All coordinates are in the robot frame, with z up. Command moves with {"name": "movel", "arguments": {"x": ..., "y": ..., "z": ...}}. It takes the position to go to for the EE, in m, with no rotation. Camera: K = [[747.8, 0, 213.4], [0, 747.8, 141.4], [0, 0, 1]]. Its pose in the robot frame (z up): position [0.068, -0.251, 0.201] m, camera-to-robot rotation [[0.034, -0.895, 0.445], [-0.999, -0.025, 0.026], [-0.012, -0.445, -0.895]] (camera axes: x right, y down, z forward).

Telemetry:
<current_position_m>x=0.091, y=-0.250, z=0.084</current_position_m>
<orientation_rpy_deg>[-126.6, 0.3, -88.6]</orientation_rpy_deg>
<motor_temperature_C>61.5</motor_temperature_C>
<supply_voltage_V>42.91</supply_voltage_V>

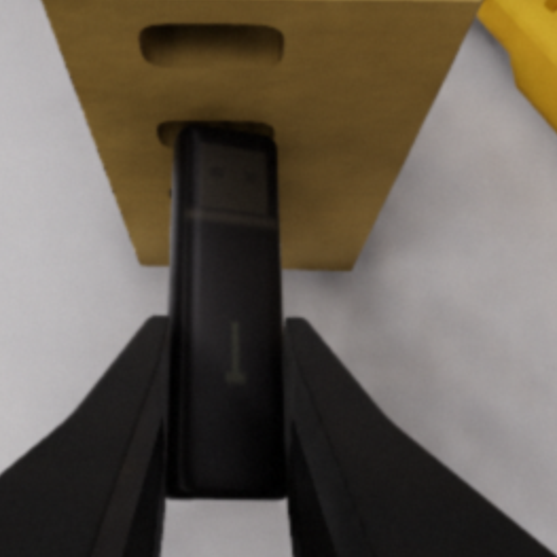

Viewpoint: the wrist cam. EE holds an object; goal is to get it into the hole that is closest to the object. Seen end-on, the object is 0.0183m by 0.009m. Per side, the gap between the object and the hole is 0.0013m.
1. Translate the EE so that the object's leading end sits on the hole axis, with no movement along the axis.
{"name": "movel", "arguments": {"x": 0.091, "y": -0.248, "z": 0.084}}
